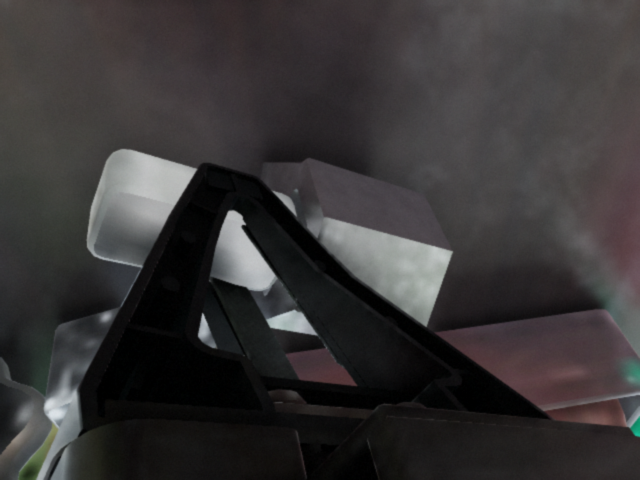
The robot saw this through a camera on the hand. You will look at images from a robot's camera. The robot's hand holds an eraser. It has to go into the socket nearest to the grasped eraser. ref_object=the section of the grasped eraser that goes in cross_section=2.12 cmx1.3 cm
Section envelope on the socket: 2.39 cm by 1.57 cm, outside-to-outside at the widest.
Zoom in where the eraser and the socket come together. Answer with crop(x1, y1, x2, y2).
crop(10, 80, 370, 440)
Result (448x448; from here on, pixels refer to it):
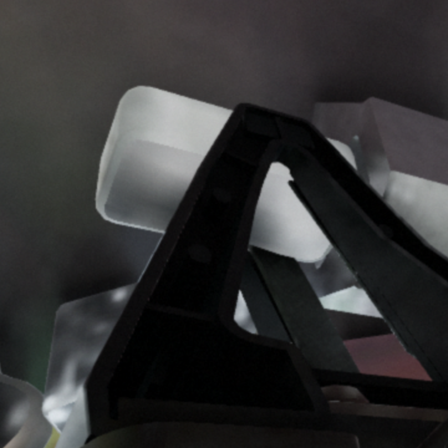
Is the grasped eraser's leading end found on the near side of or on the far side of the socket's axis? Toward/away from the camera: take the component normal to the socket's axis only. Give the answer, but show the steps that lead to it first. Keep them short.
Leading end at (340, 207), socket at (336, 202)
Gap along the axis ≈ 0.6 mm
Pushed straight in, it lands at (343, 208)
Its miss has a component of 8.4 px to the near side
Scale that way ≈ 2.09 px/mm
Offset = 8.4 / 2.09 = 4.0 mm
=> Near side
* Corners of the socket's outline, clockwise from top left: (356, 131), (371, 186), (316, 272), (306, 216)
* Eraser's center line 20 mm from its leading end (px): (239, 183)
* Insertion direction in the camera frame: [0.87, 0.22, 0.45]
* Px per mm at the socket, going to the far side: 2.0
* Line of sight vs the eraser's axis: 67°
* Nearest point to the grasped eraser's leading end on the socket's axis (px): (333, 201)
